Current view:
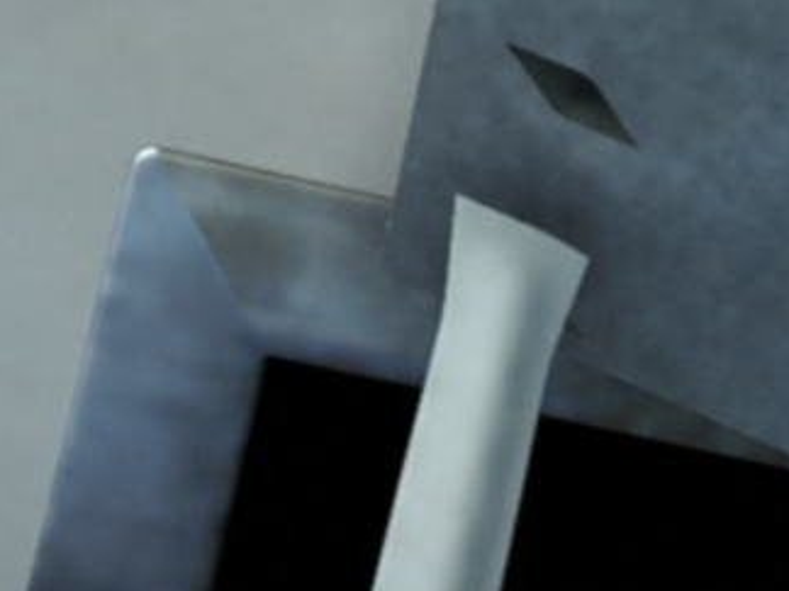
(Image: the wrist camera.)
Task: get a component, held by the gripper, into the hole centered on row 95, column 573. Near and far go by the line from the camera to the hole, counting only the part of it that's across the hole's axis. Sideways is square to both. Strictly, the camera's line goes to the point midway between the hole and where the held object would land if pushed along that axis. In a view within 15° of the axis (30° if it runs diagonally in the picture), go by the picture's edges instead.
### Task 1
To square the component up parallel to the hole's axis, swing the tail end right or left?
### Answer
Left
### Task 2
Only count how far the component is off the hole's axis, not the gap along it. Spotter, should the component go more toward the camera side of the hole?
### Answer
Yes
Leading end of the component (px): (524, 225)
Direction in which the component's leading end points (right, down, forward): [0.14, -0.71, 0.69]
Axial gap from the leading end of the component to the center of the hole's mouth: 7.0 mm
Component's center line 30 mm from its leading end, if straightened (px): (374, 473)
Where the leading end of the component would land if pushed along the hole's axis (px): (555, 173)
